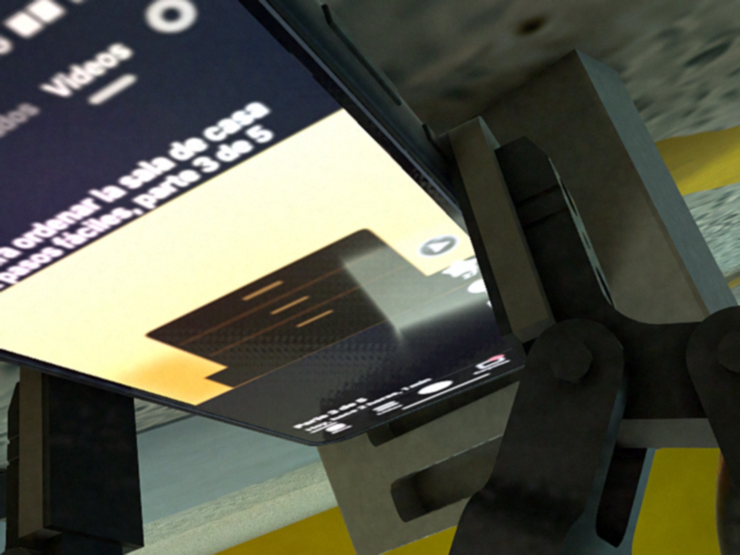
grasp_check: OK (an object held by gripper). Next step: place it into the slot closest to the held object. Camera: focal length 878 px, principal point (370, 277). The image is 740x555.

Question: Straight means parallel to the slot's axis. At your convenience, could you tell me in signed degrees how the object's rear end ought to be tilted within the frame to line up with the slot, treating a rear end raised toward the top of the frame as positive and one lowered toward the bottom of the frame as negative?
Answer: -16°
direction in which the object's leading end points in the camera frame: [0.43, 0.30, 0.85]
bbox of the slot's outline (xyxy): [357, 293, 611, 448]

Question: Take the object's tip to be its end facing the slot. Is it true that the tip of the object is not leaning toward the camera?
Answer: Yes

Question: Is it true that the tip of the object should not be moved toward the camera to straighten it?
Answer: No
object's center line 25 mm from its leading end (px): (405, 359)
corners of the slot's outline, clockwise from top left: (357, 410), (590, 293), (611, 337), (372, 448)
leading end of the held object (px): (443, 381)
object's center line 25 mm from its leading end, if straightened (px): (389, 392)
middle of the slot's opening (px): (472, 377)

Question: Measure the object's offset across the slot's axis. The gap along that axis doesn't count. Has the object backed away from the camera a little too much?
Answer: Yes

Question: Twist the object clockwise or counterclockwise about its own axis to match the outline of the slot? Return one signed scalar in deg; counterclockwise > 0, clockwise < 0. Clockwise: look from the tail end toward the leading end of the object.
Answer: 0
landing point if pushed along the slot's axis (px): (465, 376)
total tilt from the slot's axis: 20°
